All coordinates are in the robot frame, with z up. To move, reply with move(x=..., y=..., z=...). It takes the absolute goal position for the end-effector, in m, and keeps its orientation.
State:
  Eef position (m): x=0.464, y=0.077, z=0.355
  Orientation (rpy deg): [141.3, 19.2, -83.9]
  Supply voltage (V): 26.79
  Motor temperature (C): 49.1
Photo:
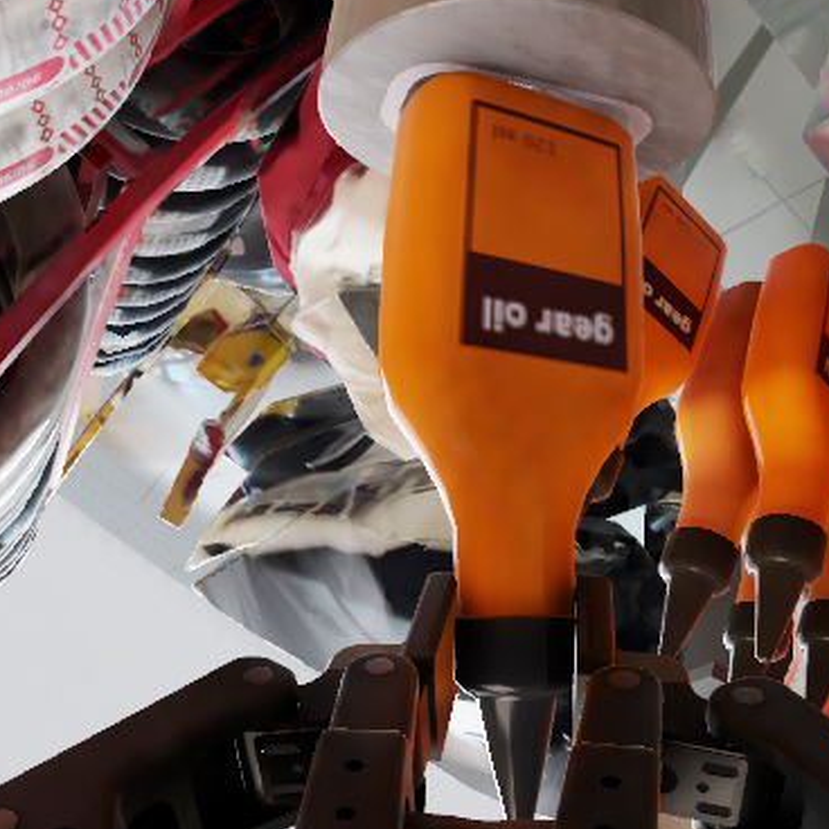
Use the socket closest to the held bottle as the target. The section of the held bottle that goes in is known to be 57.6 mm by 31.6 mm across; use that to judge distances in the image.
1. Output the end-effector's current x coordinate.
0.464 m
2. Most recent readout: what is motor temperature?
49.1 C
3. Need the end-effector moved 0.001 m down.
move(x=0.464, y=0.077, z=0.354)
